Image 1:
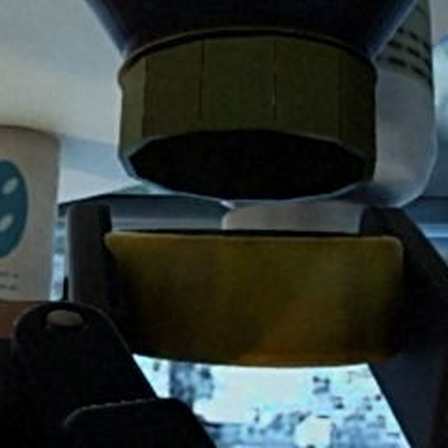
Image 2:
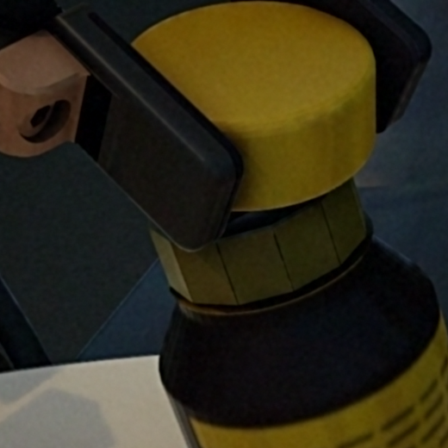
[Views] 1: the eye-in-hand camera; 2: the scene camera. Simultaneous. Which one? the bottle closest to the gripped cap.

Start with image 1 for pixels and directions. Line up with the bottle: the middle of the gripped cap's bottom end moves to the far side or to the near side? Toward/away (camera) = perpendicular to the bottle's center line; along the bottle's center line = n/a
near side
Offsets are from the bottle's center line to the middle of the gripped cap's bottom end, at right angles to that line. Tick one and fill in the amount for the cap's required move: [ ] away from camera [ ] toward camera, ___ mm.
Toward camera, 3 mm
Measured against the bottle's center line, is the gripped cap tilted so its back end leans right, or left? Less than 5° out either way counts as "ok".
ok
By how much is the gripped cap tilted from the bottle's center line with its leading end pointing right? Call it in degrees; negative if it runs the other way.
0
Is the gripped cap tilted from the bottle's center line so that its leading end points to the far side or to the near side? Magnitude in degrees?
16° to the near side
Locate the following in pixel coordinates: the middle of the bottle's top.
(245,169)
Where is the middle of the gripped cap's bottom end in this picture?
(248,231)
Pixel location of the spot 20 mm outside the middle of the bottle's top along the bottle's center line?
(243,310)
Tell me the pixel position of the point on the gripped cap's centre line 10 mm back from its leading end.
(247,302)
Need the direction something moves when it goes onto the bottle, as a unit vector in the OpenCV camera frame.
[0.08, -0.94, 0.34]
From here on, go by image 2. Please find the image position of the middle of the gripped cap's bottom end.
(250,143)
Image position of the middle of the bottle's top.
(246,186)
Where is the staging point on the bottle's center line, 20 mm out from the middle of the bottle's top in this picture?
(210,81)
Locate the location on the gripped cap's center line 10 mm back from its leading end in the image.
(246,92)
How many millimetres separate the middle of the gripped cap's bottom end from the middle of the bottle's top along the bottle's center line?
8 mm
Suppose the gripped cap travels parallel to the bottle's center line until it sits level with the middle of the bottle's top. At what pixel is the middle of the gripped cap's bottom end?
(263,185)
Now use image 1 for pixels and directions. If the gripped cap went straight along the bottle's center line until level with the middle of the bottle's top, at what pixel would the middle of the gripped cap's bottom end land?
(248,177)
